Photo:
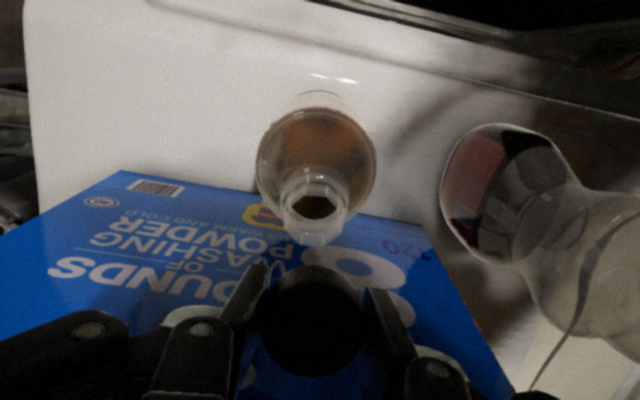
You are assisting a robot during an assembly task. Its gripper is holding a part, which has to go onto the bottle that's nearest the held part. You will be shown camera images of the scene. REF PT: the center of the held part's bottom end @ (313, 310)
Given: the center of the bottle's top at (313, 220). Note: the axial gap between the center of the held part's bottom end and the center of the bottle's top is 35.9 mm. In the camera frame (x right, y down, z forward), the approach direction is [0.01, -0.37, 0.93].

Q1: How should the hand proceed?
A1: Tilt the part's back end 12° farther from the camera, pivoting on its leading end. Move the part 1.3 mm left and 14.2 mm closer to the camera. Then slide it straight on.
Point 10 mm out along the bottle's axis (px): (313, 232)
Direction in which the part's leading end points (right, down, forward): [-0.01, -0.17, 0.99]
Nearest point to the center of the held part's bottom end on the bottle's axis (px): (310, 271)
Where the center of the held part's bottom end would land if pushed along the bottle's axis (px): (315, 252)
